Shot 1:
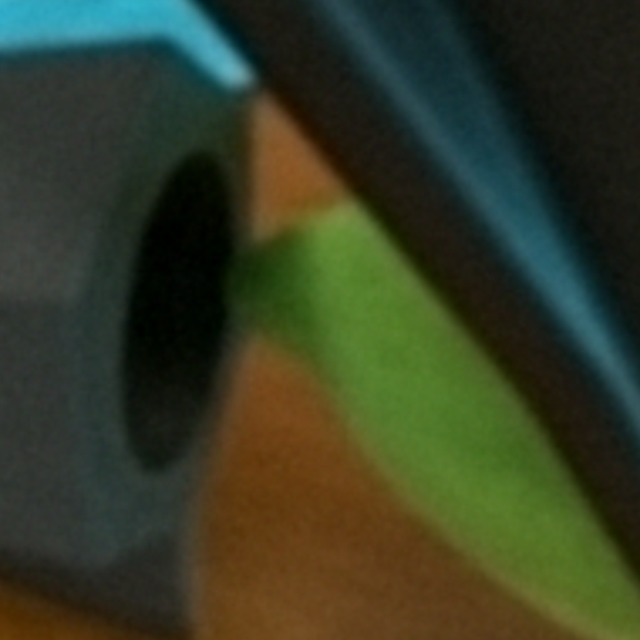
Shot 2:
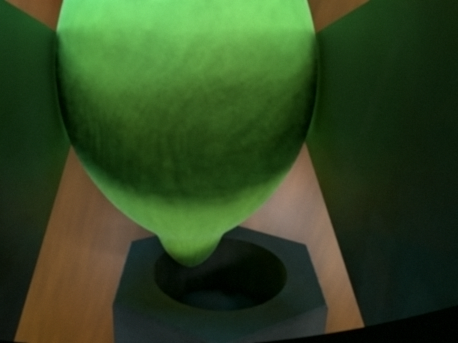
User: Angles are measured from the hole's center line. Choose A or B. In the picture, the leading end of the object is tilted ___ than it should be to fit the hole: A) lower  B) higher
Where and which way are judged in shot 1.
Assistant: B
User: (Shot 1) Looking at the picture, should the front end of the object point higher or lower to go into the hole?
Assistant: lower
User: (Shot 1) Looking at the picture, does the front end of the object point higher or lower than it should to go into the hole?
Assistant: higher
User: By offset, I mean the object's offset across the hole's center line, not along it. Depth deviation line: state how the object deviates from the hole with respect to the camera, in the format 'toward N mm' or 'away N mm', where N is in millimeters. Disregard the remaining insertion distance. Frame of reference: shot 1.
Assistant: away 5.2 mm
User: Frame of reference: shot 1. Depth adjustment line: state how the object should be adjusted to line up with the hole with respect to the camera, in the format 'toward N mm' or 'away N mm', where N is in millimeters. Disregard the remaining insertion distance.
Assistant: toward 5.2 mm
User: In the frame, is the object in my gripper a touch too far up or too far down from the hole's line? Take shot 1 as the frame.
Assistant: up
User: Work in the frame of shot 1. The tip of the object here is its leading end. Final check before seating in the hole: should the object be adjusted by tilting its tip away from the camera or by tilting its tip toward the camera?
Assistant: It should be adjusted by tilting its tip 3° away from the camera.
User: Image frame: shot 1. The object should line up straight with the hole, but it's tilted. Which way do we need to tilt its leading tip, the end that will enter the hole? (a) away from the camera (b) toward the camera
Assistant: a
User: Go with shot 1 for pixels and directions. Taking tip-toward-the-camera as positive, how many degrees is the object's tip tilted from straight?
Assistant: 3 degrees
